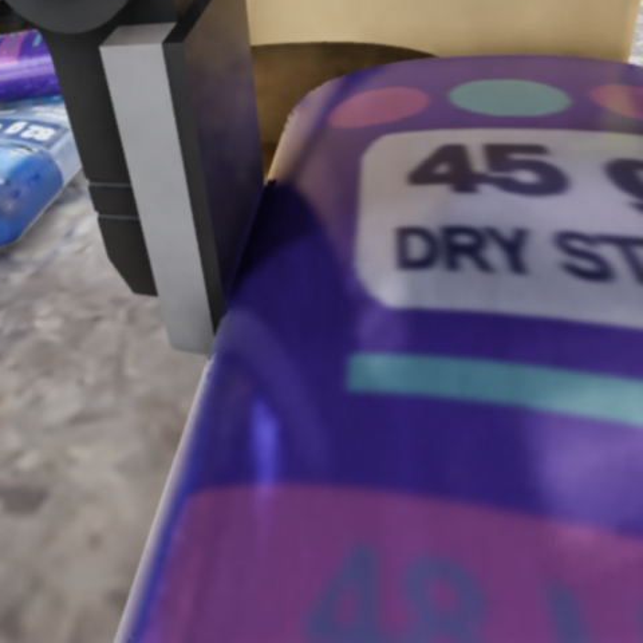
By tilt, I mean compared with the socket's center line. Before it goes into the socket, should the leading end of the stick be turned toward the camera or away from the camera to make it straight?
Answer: toward
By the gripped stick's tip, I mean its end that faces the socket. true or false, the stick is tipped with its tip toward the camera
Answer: false
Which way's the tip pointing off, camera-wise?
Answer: Away from the camera.
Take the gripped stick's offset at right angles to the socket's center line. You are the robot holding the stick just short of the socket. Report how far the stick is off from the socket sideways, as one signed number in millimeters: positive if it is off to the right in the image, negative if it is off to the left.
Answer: +23.8 mm
